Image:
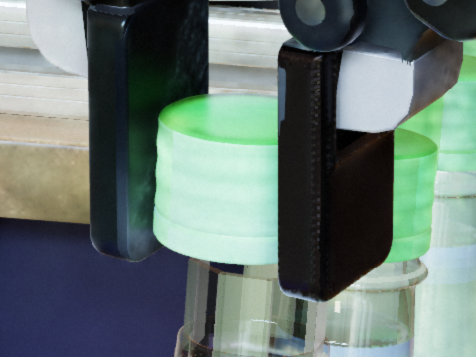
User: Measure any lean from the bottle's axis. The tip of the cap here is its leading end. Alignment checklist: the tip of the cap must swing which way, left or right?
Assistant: left
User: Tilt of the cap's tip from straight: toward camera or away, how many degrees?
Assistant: Away, 4°
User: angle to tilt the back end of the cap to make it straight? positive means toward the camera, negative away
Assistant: -4°
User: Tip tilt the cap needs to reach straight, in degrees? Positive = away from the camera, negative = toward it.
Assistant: -4°
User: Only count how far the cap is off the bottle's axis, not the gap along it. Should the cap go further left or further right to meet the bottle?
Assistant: right
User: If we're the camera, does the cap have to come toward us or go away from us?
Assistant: toward us
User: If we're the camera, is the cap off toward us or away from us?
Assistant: away from us
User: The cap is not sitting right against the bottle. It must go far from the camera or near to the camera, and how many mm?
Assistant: Near to the camera, by 1.3 mm.
